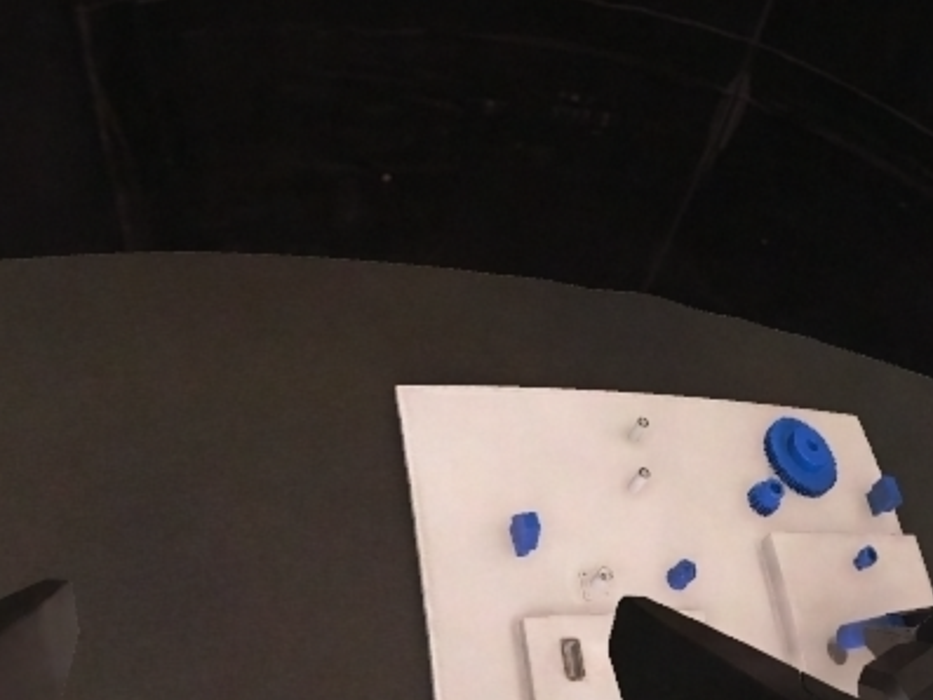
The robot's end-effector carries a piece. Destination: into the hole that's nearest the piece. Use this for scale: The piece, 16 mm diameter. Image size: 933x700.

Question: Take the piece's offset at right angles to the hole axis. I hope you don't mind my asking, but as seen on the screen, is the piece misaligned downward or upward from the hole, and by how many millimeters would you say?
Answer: Upward, 5.4 mm

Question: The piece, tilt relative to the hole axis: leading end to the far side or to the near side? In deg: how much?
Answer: Unclear from this view: probably between 12 degrees to the near side and 20 degrees to the far side. A closer look or another angle would help.

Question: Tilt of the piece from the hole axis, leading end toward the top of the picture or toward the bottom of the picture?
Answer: up

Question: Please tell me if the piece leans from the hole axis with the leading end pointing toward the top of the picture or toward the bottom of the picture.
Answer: up
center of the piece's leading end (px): [844, 637]
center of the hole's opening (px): [837, 651]
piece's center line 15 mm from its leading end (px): [860, 634]
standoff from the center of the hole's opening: 11.6 mm
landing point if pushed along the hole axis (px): [833, 643]
